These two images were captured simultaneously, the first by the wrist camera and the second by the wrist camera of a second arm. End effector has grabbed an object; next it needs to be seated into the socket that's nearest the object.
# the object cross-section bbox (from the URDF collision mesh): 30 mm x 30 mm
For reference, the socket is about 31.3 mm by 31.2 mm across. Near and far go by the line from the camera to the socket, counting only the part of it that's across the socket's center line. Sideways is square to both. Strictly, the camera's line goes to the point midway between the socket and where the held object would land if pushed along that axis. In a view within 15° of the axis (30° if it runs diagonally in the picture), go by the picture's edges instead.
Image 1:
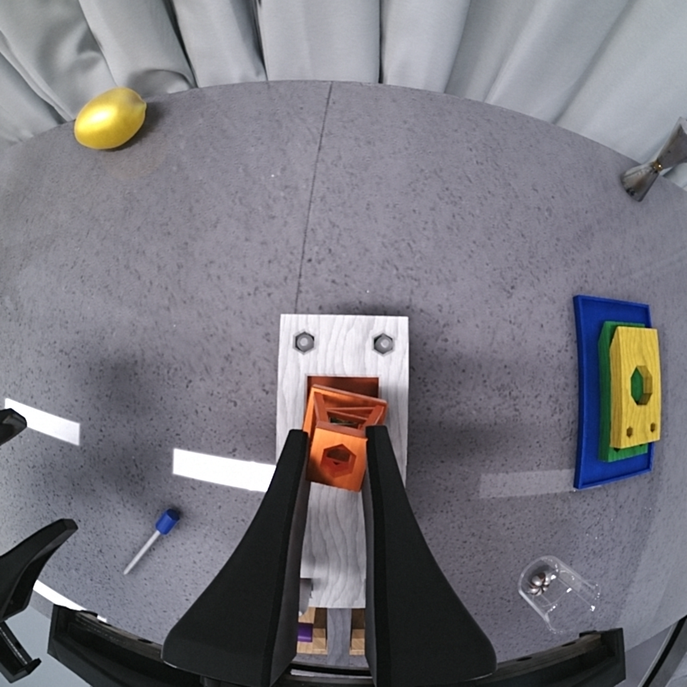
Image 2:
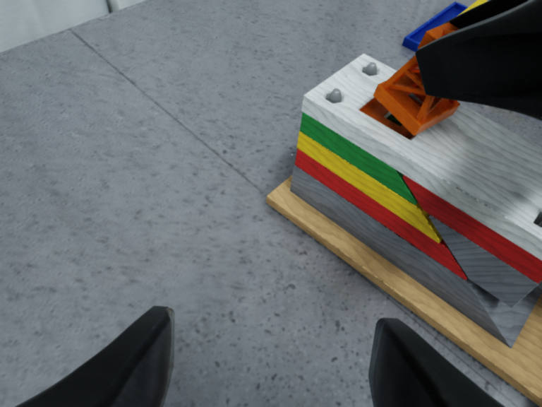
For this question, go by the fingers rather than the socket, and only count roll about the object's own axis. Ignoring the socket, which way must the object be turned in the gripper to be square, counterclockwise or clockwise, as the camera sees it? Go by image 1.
It must be turned counterclockwise in the gripper.

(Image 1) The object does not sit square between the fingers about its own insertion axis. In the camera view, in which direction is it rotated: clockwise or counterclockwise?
Clockwise

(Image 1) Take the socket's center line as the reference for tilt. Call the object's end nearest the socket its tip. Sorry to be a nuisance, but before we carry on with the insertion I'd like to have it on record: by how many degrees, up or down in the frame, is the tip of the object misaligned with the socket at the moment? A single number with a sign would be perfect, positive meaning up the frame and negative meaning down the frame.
+8°

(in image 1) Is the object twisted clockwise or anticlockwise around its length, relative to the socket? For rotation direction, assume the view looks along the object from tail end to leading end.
clockwise

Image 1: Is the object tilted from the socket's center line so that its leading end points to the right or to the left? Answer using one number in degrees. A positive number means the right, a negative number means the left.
+1

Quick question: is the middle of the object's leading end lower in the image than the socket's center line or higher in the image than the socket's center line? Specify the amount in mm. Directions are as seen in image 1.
lower, 5.7 mm

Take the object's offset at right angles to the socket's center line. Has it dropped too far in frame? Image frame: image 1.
Yes

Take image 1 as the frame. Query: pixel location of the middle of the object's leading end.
(341, 427)

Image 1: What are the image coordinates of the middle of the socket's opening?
(342, 412)

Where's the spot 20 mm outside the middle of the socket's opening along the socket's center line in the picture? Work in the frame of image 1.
(342, 416)

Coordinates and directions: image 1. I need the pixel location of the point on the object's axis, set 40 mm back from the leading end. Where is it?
(338, 460)

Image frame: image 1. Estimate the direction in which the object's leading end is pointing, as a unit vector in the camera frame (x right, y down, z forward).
[0.02, 0.01, 1.00]

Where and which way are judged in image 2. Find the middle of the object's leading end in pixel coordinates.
(412, 105)

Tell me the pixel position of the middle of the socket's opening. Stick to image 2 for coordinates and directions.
(399, 109)

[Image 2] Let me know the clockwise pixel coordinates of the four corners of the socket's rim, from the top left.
(357, 108), (390, 81), (441, 109), (410, 139)

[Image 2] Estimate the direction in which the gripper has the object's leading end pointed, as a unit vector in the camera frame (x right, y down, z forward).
[-0.16, 0.53, 0.84]

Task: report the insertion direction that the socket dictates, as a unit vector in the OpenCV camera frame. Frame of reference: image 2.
[-0.07, 0.62, 0.78]

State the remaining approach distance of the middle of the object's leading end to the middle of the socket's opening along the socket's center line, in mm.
5.7 mm

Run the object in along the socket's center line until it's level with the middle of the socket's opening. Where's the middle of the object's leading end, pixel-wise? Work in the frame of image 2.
(409, 114)

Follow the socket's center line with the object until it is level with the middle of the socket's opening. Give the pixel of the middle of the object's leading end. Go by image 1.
(341, 426)

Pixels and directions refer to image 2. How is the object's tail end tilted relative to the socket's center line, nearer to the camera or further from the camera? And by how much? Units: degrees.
nearer, 3°

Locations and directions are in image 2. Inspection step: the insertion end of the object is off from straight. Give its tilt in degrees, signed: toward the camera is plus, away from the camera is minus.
-3°
